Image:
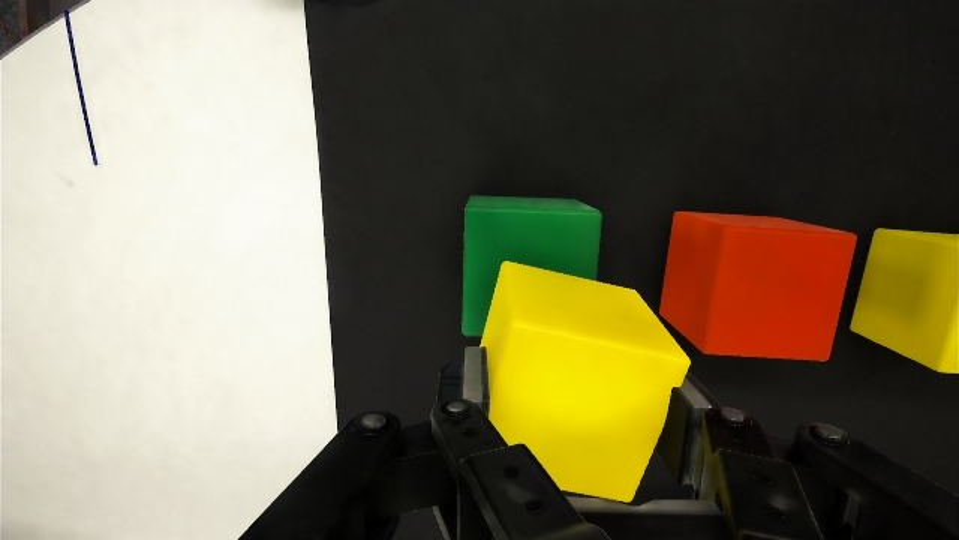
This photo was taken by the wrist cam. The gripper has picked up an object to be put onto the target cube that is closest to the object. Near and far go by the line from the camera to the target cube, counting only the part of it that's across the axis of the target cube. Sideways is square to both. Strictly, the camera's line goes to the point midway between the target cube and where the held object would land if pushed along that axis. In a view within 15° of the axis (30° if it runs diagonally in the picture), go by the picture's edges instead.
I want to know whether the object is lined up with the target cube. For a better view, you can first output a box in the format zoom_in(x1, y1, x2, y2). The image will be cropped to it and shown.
zoom_in(350, 70, 800, 520)
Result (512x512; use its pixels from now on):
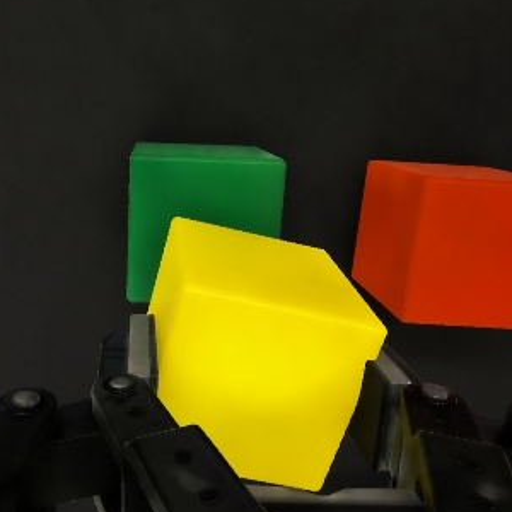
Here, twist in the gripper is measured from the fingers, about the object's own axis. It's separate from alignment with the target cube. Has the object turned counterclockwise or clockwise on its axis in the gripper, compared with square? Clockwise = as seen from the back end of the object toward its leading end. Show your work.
Across its leading end, its midline runs from (153, 286) to (301, 317)
Square in the fingers, that would run from (151, 300) to (304, 304)
So it's rolled about 11° clockwise
So: clockwise
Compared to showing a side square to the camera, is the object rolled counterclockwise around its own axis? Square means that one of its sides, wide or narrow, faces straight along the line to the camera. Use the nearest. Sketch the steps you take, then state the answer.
Across its leading end, its midline runs from (153, 286) to (301, 317)
Square to the camera, that would run from (155, 323) to (303, 280)
So it's rolled about 31° clockwise
So: no
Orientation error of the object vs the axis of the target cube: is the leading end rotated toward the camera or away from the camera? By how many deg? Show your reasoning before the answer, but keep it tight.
Leading end at (228, 302)
30 mm back along its center line: (244, 352)
If it were straight, that would be at (243, 341)
The difference has a component of 11.2 px away from the camera
At about 3.4 px/mm, that's 11.2 / 3.4 = 3.3 mm
Its back end leans asin(3.3 / 30) = 6° that way, so its leading end points toward the camera
So: toward, 6°
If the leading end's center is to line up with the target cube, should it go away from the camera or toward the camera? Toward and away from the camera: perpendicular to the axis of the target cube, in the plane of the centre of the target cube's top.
toward
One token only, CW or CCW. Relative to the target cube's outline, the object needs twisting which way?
CCW
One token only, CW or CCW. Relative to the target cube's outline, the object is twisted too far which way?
CW
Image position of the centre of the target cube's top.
(204, 234)
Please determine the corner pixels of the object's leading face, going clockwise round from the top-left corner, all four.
(172, 214), (326, 248), (278, 380), (136, 352)
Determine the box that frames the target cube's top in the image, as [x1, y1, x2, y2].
[126, 154, 288, 308]
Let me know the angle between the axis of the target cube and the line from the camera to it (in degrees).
15°
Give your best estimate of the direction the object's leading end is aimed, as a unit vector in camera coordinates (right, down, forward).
[-0.01, -0.34, 0.94]
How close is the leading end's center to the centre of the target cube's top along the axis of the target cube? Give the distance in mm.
Hard to tell from nearly end-on: probably 0 to 18 mm. A look from the side would settle it.
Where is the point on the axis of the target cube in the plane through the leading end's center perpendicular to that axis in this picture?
(206, 238)
